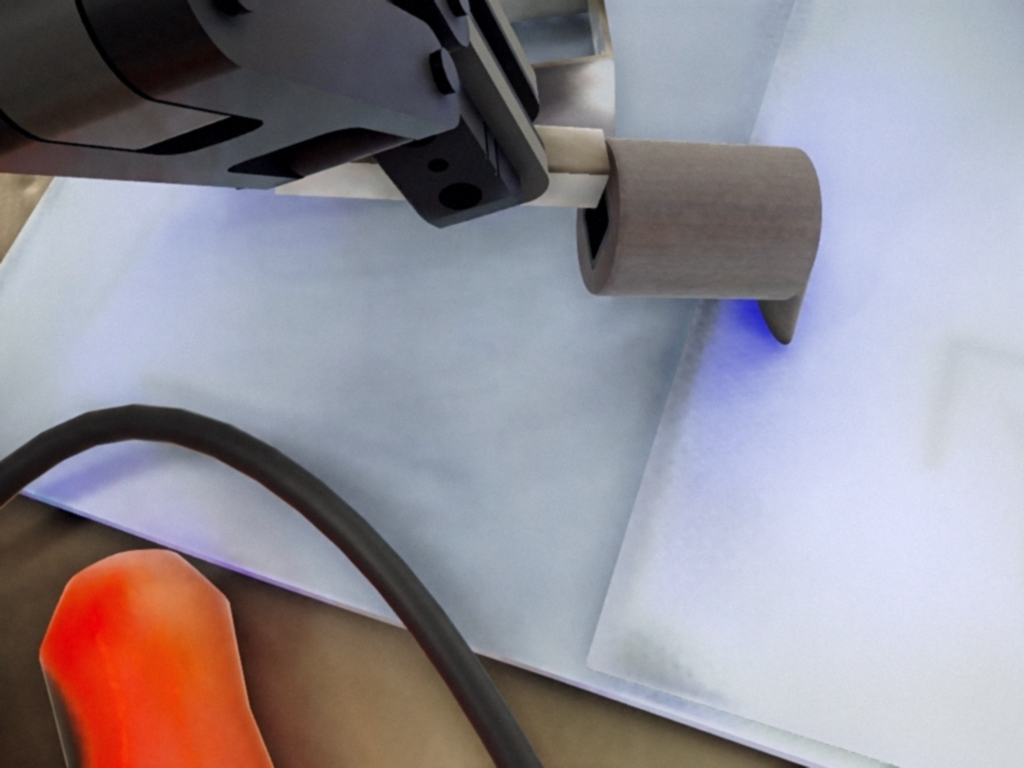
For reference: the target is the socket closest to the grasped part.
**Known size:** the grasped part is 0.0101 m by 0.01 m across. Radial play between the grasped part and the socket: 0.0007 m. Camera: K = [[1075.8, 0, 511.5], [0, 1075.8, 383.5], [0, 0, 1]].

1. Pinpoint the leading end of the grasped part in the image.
(598, 169)
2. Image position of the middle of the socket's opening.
(596, 217)
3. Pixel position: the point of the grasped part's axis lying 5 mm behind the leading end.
(570, 167)
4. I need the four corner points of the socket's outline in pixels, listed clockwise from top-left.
(599, 170), (609, 222), (593, 263), (584, 212)
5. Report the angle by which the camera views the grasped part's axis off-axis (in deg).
73
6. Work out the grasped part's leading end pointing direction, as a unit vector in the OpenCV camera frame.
[0.98, 0.01, 0.22]
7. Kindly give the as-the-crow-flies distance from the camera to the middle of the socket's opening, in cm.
19.0 cm
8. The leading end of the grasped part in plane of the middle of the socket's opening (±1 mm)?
Yes
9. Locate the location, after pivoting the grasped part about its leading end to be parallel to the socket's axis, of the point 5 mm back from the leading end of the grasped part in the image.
(570, 167)
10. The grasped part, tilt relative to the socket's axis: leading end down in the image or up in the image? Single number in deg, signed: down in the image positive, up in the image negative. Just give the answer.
0
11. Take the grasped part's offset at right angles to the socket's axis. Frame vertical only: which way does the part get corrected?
Toward the bottom
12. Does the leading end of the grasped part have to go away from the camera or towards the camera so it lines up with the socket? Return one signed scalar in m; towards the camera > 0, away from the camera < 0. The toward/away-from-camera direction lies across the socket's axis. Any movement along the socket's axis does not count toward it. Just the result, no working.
-0.001
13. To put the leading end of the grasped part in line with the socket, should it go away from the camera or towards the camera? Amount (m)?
0.001 m away
